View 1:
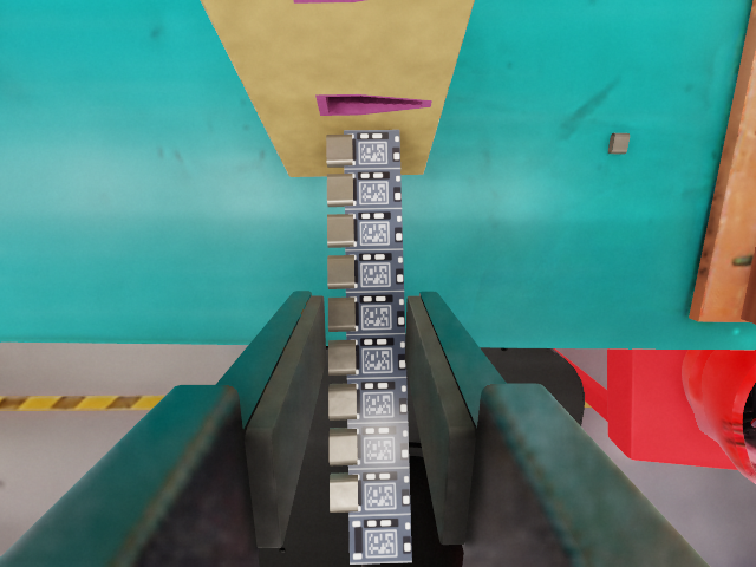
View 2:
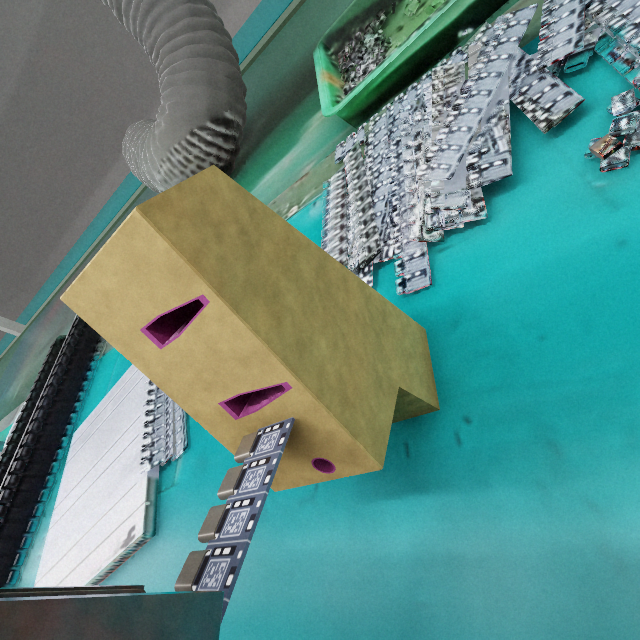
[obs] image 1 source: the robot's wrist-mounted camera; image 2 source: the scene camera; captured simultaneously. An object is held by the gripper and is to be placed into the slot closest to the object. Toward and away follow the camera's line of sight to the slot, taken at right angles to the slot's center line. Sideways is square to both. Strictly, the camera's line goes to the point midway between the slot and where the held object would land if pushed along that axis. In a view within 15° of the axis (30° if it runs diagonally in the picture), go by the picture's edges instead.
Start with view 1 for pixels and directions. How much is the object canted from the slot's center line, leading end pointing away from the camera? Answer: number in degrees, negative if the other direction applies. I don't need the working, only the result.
-4
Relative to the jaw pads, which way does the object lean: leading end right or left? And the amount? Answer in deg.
left, 2°
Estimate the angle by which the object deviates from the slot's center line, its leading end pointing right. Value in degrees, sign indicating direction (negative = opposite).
0
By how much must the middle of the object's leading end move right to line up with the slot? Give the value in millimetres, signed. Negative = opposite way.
3
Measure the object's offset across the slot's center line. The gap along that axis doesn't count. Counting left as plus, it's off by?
3 mm
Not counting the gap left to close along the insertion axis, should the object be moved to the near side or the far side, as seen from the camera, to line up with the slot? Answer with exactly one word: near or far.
near
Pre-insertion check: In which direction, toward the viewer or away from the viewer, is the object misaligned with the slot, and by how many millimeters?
Away from the viewer, 10 mm
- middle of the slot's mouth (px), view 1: (374, 104)
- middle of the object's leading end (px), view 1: (363, 130)
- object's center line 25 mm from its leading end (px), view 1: (366, 221)
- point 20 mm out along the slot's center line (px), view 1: (377, 182)
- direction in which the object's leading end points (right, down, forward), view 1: [-0.04, -1.00, 0.09]
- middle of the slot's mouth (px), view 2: (256, 399)
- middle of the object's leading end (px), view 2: (270, 425)
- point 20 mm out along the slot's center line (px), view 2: (221, 460)
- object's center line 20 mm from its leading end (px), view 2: (244, 491)
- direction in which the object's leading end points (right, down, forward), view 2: [0.24, -0.62, 0.75]
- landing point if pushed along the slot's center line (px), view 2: (271, 424)
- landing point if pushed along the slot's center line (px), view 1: (363, 128)
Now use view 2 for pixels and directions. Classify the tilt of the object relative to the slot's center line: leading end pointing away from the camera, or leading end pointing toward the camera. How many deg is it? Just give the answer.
toward, 1°
